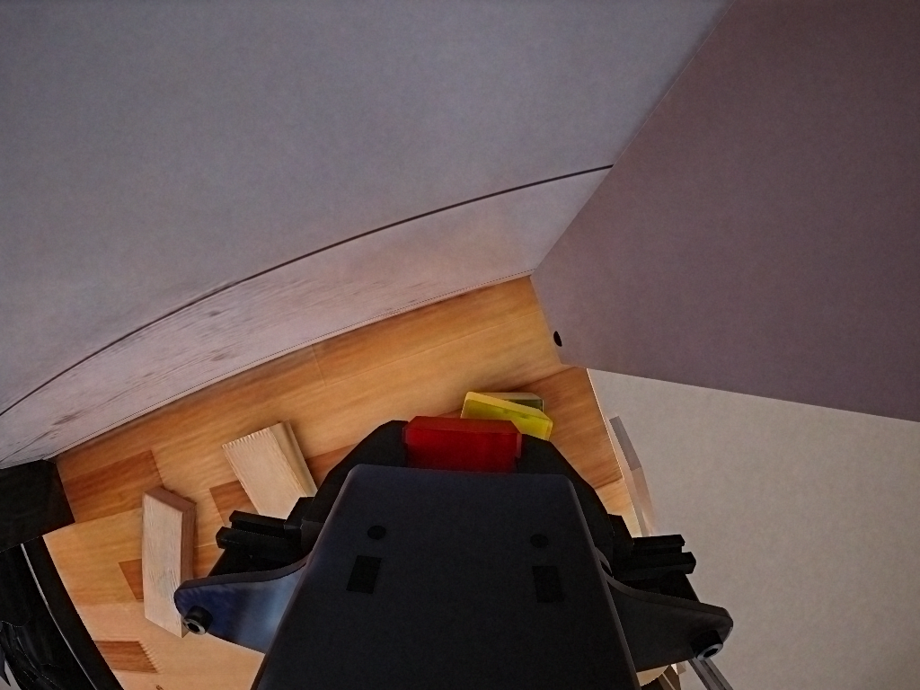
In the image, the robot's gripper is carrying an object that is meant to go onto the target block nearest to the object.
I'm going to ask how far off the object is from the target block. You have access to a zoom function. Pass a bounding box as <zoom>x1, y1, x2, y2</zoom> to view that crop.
<zoom>290, 310, 610, 630</zoom>
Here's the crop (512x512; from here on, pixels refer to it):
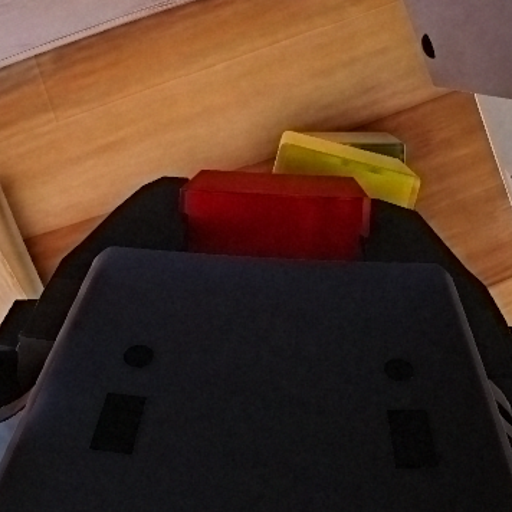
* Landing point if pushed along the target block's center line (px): (274, 239)
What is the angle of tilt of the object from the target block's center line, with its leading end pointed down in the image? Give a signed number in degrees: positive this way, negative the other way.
2
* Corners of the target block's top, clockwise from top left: (281, 141), (423, 178), (382, 314), (243, 280)
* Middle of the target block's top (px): (333, 230)
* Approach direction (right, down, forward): [0.03, 0.01, 1.00]
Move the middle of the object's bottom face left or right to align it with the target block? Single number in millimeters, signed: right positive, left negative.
11.7
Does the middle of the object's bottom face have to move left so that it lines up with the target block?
No
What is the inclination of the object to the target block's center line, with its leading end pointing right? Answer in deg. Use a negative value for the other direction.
-1
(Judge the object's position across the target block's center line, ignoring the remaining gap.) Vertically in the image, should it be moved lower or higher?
Higher
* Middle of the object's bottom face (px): (273, 244)
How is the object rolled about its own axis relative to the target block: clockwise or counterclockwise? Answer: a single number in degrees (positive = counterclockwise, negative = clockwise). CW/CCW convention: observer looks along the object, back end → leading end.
12
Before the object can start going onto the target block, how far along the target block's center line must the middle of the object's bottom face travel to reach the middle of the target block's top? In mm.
Can't tell exactly from nearly end-on: about 0 to 8 mm. A look from the side would settle it.
